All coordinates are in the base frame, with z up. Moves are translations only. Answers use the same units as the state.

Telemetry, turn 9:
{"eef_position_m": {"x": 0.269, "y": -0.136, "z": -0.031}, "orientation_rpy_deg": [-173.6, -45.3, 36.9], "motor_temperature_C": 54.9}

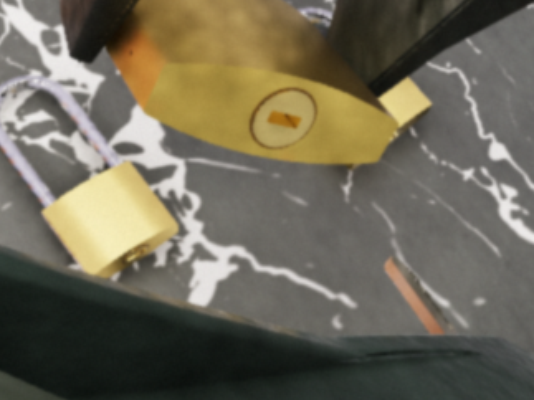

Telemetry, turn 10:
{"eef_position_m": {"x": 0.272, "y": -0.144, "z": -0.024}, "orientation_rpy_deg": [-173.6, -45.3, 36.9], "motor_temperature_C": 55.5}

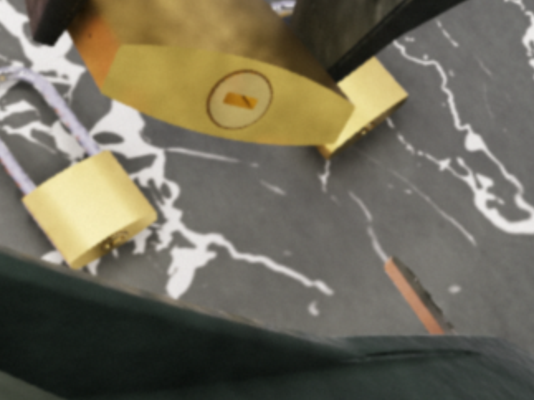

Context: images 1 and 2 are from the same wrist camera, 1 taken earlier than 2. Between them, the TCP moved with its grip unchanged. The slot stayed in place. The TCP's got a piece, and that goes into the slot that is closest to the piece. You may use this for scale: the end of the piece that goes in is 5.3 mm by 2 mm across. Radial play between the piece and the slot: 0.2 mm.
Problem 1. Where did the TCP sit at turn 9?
{"x": 0.269, "y": -0.136, "z": -0.031}
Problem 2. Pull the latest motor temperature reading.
55.5 C
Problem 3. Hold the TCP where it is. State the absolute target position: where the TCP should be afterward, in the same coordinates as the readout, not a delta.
{"x": 0.272, "y": -0.144, "z": -0.024}
